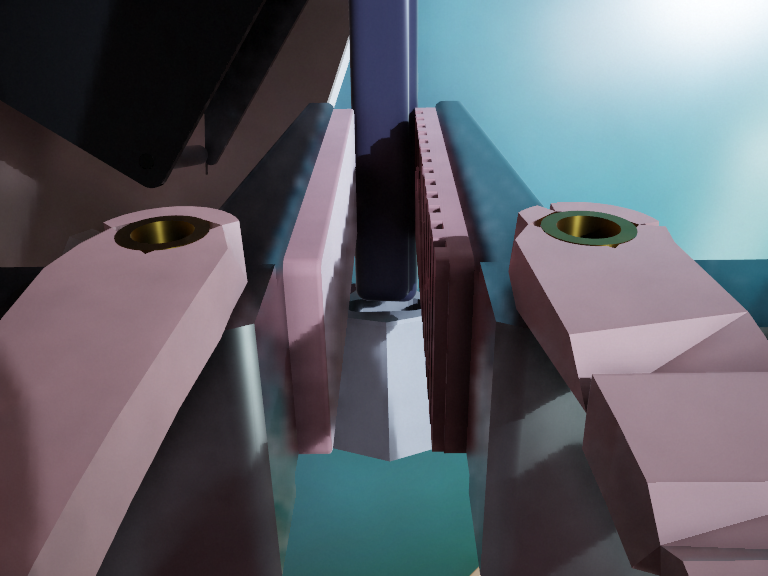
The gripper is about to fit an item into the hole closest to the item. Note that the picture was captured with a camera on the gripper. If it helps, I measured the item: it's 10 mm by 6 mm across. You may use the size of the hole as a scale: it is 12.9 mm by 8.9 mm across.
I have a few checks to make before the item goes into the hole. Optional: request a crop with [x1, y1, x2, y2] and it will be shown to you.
[280, 120, 530, 370]
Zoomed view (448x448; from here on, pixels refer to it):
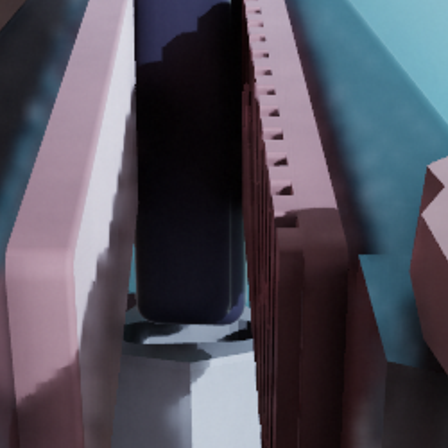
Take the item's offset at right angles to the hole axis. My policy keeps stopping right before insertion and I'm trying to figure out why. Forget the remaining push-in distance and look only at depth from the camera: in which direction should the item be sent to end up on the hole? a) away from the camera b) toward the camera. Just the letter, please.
a
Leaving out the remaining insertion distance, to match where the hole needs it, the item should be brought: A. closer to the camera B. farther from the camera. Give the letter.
B
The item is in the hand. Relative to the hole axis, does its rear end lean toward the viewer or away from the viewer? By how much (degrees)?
toward, 4.6°
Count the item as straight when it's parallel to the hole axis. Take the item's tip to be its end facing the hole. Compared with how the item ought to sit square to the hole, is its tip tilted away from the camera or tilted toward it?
Away from the camera
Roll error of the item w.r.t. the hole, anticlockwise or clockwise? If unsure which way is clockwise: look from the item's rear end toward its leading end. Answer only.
clockwise
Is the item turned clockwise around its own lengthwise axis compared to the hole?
yes
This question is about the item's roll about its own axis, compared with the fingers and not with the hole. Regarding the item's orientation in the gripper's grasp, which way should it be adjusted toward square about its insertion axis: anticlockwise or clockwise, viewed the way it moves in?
Anticlockwise
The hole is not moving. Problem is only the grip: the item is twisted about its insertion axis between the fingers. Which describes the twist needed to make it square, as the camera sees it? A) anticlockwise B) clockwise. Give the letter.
A
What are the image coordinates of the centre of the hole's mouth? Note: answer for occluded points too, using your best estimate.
(189, 330)
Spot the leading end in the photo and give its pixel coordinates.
(192, 320)
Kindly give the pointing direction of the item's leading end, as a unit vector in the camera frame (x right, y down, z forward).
[0.01, 0.96, 0.29]
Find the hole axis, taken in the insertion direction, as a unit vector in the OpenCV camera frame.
[0.02, 0.98, 0.22]
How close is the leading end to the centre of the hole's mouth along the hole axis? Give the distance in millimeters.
1.6 mm
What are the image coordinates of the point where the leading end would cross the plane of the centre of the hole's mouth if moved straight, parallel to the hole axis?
(192, 336)
